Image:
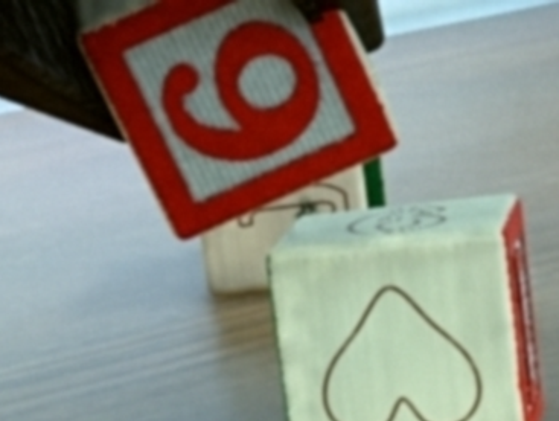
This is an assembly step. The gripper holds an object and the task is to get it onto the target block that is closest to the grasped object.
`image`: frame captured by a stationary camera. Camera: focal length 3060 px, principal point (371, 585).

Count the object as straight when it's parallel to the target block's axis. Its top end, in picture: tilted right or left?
left

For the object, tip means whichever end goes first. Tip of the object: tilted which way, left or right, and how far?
16° to the right

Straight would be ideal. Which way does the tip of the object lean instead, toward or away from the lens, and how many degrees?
Away from the lens, 18°

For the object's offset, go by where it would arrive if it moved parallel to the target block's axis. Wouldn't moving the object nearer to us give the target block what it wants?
No

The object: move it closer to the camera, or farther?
Farther

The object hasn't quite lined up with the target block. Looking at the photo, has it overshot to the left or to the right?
It has overshot to the left.

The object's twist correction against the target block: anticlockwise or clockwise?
The twist correction is clockwise.

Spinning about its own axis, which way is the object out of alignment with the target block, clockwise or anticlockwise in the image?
It's out anticlockwise.
